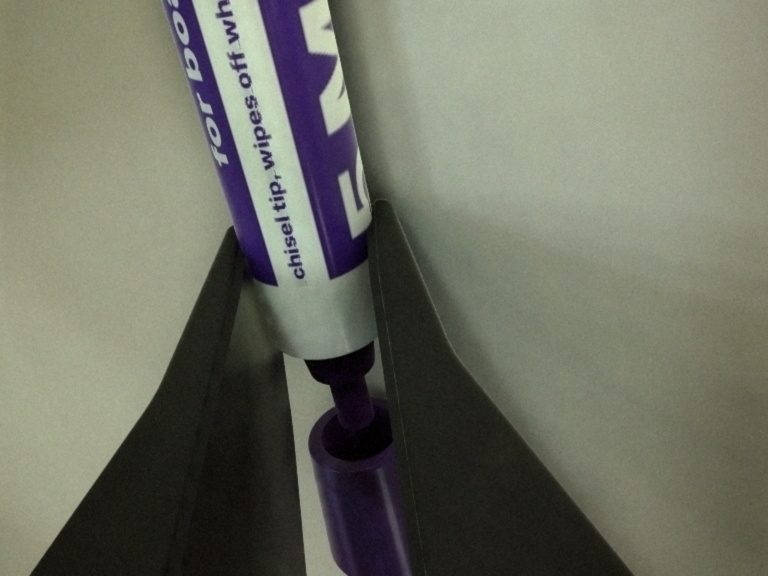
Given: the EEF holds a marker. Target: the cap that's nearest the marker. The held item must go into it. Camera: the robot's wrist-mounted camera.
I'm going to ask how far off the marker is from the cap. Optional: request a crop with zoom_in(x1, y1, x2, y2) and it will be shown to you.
zoom_in(260, 230, 540, 510)
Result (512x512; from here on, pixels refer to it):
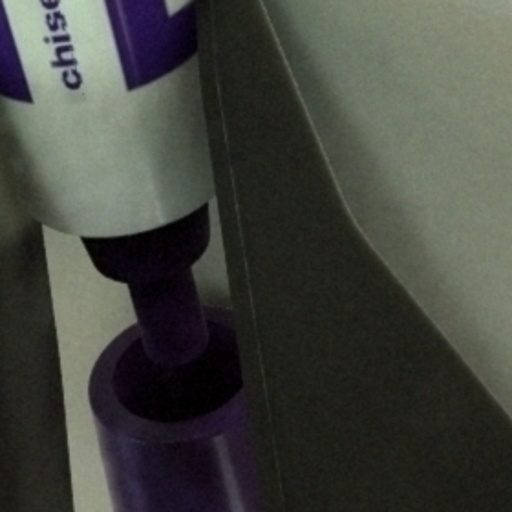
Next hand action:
It's lined up and straight, so push it straight in.
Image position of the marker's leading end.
[182, 361]
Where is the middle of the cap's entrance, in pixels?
[181, 369]
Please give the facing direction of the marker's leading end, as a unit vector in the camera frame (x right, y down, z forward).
[0.18, 0.82, 0.54]
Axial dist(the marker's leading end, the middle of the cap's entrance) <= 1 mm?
yes
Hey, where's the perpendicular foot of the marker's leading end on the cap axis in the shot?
[180, 362]
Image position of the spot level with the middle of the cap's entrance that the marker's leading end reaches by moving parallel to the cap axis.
[183, 368]
